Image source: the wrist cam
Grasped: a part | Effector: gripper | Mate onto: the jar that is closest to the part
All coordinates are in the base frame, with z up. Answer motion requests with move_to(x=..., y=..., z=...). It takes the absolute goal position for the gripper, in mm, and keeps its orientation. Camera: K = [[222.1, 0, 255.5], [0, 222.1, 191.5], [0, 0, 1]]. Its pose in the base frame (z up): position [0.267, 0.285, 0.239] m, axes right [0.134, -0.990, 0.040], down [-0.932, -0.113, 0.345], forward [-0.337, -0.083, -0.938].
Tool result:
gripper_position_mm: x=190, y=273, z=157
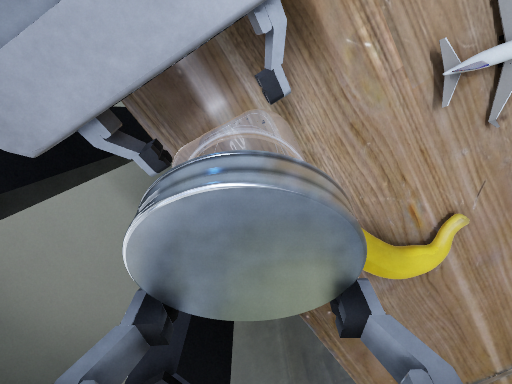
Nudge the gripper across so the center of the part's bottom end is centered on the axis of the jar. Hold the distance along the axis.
move_to(x=191, y=273, z=157)
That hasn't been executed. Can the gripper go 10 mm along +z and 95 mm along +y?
move_to(x=190, y=368, z=167)
